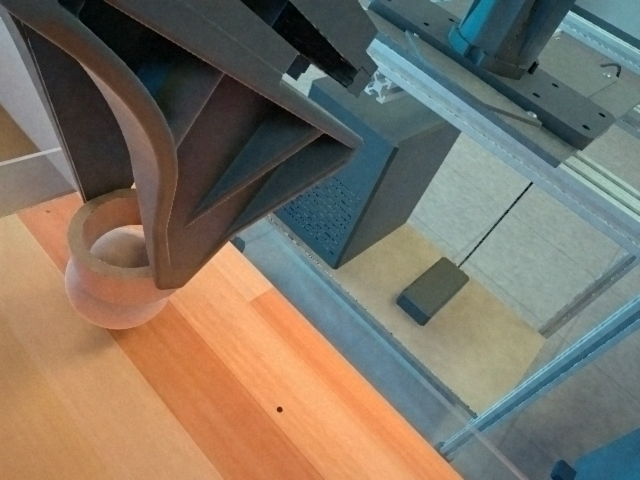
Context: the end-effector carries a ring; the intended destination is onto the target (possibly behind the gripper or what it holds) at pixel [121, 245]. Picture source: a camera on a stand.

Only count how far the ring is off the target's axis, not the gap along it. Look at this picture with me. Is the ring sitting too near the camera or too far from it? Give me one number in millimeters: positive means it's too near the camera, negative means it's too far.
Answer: +8 mm
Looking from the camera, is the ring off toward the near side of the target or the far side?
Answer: Near side
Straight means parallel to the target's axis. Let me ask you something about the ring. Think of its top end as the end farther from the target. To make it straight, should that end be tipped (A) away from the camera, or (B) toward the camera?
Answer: A
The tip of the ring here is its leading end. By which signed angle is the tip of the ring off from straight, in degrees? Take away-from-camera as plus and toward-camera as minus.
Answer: +2°
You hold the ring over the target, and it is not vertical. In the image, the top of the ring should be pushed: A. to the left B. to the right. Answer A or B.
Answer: B
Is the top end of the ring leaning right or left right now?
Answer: Left
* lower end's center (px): (136, 257)
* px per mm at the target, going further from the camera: 2.0
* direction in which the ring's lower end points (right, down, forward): [-0.24, 0.64, 0.73]
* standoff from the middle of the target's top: 3 mm
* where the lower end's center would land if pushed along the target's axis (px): (136, 263)
